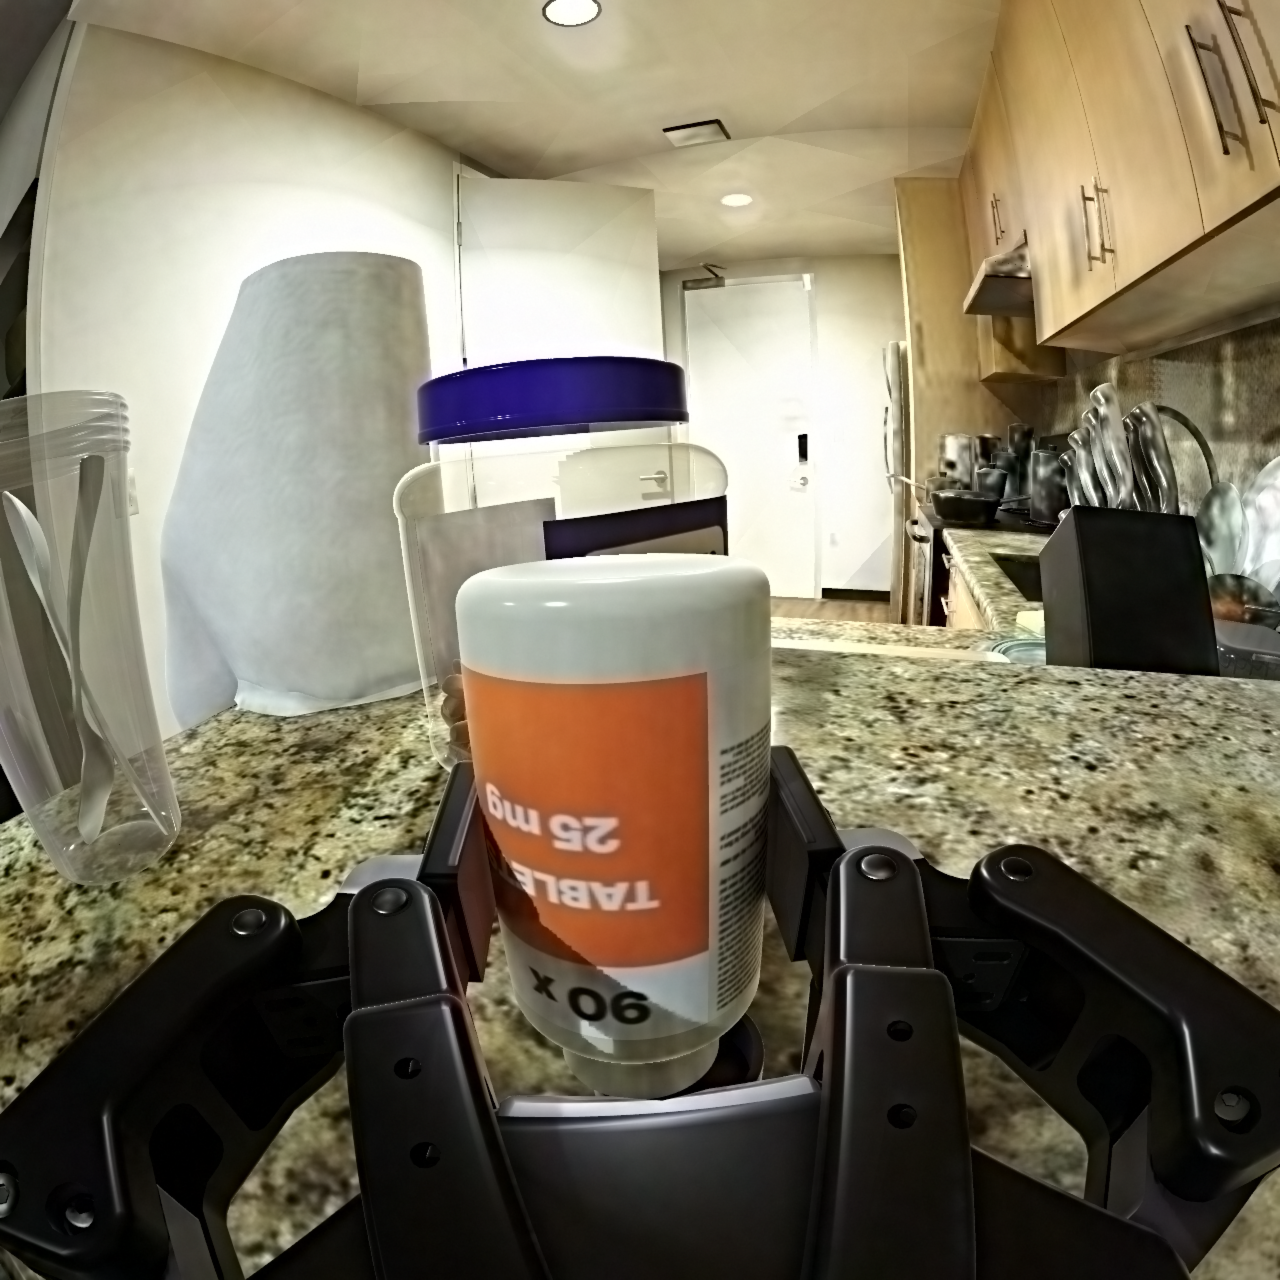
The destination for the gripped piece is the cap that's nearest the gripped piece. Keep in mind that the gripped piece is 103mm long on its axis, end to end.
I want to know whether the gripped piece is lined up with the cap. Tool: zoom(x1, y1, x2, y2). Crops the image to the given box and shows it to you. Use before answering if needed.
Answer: zoom(300, 380, 1080, 1160)
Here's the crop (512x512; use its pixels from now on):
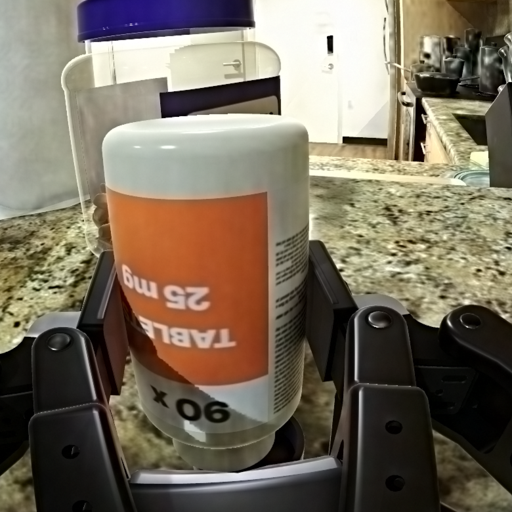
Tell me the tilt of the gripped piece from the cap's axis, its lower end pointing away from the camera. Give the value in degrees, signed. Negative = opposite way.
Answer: -5
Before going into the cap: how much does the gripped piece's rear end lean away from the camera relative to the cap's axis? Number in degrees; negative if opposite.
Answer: +5
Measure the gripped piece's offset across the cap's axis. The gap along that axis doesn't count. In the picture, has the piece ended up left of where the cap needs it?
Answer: Yes
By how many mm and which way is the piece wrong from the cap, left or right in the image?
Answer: 7.8 mm left
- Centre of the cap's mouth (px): (246, 439)
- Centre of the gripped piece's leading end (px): (223, 433)
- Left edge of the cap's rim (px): (195, 442)
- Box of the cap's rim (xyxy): [195, 403, 297, 480]
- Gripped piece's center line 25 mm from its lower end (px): (219, 381)
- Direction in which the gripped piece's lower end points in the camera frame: [0.05, 0.98, 0.20]
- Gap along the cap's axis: 4.2 mm
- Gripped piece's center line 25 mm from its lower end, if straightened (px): (219, 386)
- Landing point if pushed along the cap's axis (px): (224, 440)
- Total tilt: 5°
